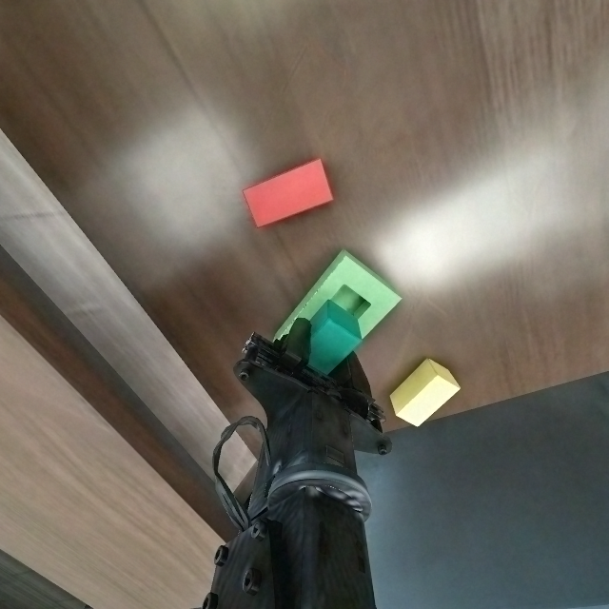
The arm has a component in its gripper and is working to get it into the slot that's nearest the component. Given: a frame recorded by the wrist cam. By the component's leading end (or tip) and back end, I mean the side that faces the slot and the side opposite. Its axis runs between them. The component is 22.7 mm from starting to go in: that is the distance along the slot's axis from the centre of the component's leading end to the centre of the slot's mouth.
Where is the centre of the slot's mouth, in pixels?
(334, 320)
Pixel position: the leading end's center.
(319, 335)
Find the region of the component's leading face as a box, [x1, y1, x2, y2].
[283, 297, 358, 367]
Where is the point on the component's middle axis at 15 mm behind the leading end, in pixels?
(318, 346)
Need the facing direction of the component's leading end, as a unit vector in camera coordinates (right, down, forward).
[0.07, -0.46, 0.88]
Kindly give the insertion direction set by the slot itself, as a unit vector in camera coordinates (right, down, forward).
[0.07, -0.39, 0.92]
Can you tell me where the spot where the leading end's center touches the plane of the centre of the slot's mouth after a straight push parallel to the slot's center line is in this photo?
(319, 321)
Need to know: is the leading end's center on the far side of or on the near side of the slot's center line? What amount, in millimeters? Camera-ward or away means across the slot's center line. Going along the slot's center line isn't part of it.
1.3 mm to the far side
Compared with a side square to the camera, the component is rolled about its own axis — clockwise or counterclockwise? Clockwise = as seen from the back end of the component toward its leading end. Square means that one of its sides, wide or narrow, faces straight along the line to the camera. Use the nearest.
Clockwise
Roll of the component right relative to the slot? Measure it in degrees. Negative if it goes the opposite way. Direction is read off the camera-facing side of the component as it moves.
-0.2
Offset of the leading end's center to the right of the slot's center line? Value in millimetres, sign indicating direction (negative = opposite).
-13.1
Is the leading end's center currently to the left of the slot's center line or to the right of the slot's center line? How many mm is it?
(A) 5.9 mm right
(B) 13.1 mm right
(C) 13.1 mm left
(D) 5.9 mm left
C
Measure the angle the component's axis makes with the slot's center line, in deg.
4.3
